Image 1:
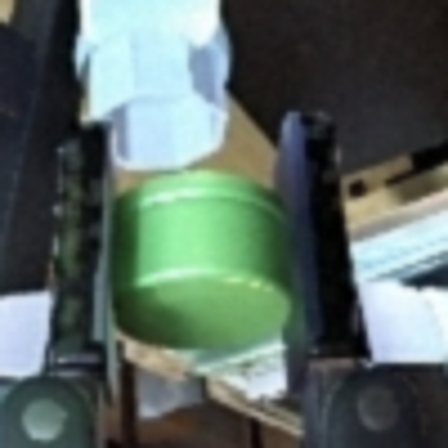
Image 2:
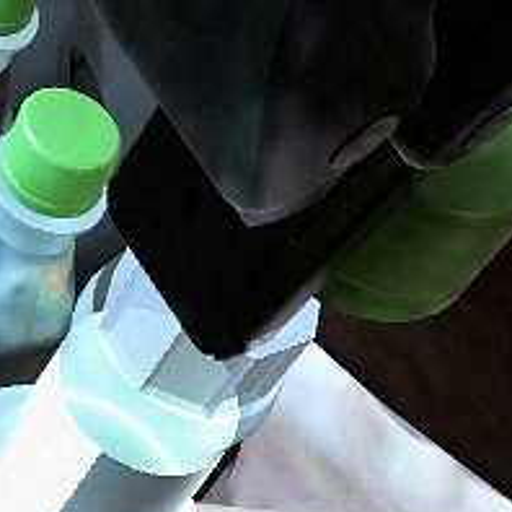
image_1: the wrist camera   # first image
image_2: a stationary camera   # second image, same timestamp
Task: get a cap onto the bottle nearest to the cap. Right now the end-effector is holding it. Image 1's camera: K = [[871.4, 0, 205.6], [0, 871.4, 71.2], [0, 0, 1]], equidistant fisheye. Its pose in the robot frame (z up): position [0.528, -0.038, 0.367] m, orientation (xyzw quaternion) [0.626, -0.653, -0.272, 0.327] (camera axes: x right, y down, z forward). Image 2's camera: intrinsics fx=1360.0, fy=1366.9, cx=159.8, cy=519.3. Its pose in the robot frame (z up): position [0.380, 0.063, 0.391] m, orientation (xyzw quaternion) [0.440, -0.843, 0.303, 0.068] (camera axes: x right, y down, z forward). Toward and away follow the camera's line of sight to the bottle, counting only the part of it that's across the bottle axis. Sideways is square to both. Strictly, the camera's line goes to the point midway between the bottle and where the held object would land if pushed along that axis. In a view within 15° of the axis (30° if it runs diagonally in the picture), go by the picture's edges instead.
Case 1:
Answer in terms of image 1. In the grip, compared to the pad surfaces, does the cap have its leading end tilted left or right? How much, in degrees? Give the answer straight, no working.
right, 1°
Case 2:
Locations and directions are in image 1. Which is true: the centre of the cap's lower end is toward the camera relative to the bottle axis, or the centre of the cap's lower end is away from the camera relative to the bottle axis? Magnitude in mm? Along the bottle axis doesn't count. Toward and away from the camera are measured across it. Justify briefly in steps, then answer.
Image 1: leading end at (197, 221), bottle at (157, 131)
Image 2: leading end at (354, 207), bottle at (234, 270)
Let g be the gap along the axis, d the offset away from image 1's camera, and s the offset to the right in image 1
s ≈ 5.0 mm
In image 1 it looks 14.0 mm out along the axis: 0.81 g + 0.59 d - 0.01 s = 14.0
In image 2 it looks 6.3 mm across the axis (right is positive): 0.94 d + 0.34 s = 6.3
Solving: g = 13.8 mm, d = 4.9 mm
=> away, 4.9 mm
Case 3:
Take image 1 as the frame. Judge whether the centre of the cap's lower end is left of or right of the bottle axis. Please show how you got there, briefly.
Leading end at (197, 221), bottle at (157, 131)
Gap along the axis ≈ 13.8 mm
Pushed straight on, it lands at (190, 146)
Its miss has a component of 31.5 px right
Scale that way ≈ 6.35 px/mm
Offset = 31.5 / 6.35 = 5.0 mm
=> right
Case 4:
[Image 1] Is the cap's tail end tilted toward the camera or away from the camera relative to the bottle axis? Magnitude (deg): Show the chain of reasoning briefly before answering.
Leading end at (197, 221)
10 mm back along its center line: (199, 280)
If it were straight, that would be at (203, 280)
The difference has a component of 0.3 px toward the camera
At about 3.0 px/mm, that's 0.3 / 3.0 = 0.1 mm
Its tail end leans asin(0.1 / 10) = 1° that way, so its leading end points away from the camera
=> toward, 1°
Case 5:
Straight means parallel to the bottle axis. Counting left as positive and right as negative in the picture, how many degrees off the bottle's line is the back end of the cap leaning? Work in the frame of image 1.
3°
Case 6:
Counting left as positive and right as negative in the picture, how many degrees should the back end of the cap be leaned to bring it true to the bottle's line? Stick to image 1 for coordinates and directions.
-3°
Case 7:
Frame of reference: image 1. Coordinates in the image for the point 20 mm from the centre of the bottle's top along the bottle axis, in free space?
(165, 244)
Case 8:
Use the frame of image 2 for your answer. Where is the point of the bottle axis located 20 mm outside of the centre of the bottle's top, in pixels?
(322, 145)
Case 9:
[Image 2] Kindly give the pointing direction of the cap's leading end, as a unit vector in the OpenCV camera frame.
[-0.33, 0.43, 0.84]
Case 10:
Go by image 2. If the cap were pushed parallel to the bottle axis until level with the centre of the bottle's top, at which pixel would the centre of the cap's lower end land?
(291, 288)
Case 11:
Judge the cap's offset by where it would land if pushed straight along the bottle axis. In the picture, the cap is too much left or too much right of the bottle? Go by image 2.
Too much right
